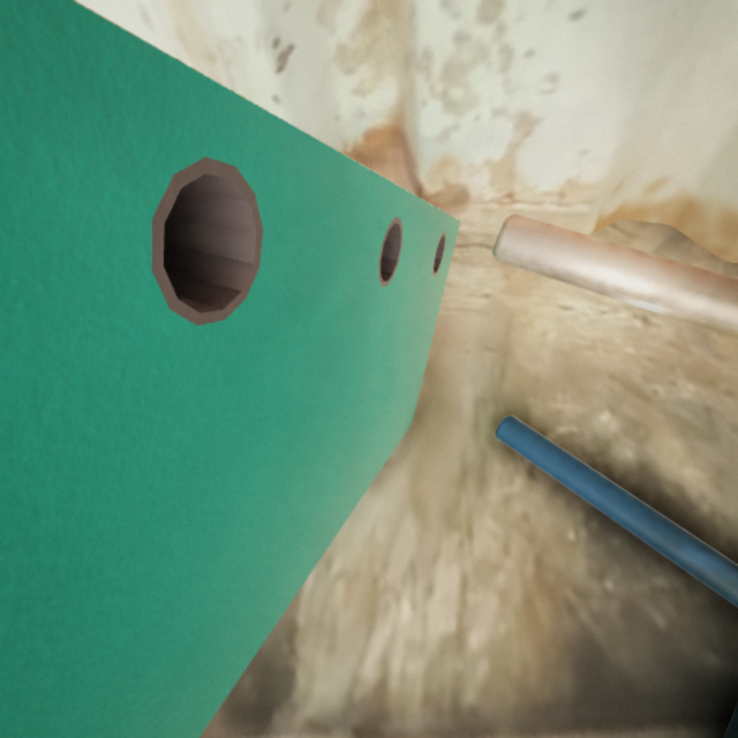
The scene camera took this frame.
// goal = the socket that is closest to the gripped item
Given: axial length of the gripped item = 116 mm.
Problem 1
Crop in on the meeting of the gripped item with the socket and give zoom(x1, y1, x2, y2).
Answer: zoom(358, 20, 738, 400)
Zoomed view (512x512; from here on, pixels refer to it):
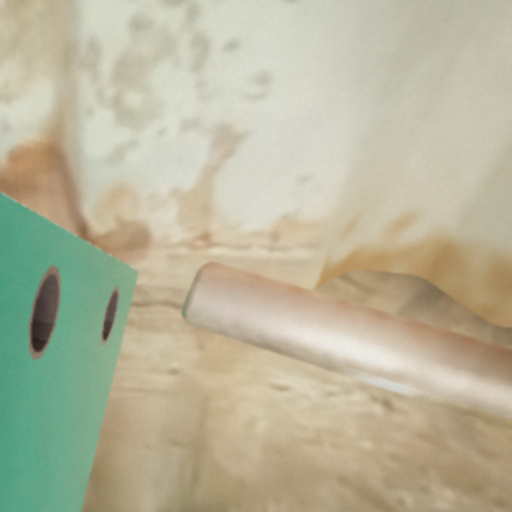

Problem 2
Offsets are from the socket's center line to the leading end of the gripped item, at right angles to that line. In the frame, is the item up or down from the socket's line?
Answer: It's up from the line in the frame.

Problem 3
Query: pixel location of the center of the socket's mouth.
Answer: (45, 314)

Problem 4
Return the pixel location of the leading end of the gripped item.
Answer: (190, 291)

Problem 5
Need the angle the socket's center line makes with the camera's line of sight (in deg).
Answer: 73

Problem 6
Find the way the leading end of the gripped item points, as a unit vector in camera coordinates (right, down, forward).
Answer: [-0.89, -0.38, 0.25]

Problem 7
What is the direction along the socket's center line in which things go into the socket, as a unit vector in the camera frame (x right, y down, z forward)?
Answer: [-0.92, -0.27, 0.27]

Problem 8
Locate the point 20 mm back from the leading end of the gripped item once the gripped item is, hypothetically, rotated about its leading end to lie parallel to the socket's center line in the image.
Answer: (326, 315)

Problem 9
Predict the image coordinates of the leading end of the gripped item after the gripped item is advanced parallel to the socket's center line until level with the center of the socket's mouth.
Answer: (55, 266)

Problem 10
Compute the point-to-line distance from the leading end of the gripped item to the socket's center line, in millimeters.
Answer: 8
